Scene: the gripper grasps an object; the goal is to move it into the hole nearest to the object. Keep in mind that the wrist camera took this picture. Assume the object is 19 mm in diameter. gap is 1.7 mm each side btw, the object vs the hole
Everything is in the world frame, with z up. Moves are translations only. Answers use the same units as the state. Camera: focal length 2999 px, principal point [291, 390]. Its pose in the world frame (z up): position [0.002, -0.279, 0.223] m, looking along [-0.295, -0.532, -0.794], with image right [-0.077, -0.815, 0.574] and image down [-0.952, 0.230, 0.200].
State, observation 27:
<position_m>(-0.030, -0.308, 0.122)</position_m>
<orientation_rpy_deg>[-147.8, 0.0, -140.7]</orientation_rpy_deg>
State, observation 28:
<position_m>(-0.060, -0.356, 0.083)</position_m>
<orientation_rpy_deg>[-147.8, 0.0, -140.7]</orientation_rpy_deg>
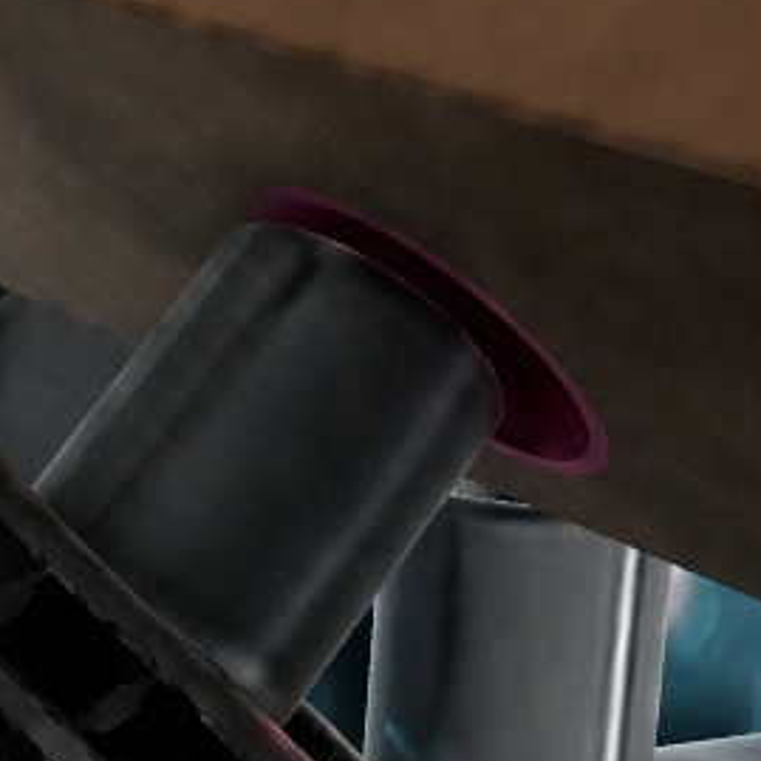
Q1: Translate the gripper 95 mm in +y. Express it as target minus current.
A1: (0.000, 0.095, 0.000)
